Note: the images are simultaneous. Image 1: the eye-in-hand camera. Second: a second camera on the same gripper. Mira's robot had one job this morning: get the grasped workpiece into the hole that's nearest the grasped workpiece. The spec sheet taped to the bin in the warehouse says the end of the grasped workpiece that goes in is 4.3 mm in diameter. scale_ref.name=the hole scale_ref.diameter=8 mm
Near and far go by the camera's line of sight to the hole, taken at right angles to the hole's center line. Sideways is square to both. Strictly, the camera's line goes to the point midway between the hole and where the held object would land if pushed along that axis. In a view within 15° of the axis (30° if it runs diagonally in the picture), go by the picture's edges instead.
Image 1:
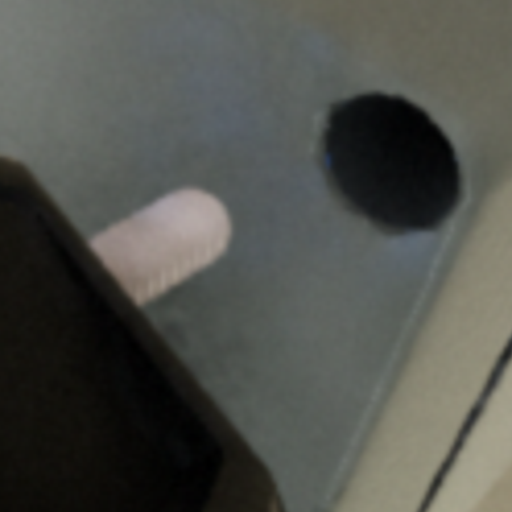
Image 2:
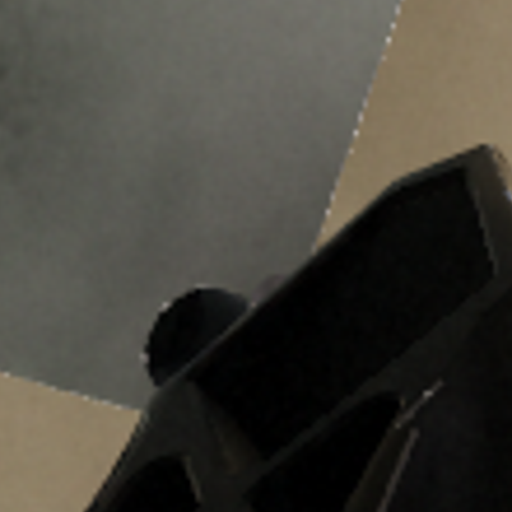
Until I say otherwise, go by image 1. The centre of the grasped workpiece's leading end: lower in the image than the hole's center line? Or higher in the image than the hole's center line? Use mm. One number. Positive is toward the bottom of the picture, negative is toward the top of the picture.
-3.6
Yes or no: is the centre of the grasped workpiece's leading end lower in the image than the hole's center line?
no
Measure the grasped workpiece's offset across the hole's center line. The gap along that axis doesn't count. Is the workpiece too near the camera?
No
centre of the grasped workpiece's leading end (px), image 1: (205, 219)
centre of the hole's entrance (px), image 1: (385, 165)
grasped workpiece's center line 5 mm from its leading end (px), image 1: (143, 255)
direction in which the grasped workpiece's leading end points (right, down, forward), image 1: [0.74, -0.38, 0.55]
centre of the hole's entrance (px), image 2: (207, 350)
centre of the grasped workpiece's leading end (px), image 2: (272, 305)
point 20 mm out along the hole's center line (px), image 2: (365, 441)
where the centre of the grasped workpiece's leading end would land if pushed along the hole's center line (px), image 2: (206, 272)
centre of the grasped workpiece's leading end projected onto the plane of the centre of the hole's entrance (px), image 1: (301, 147)
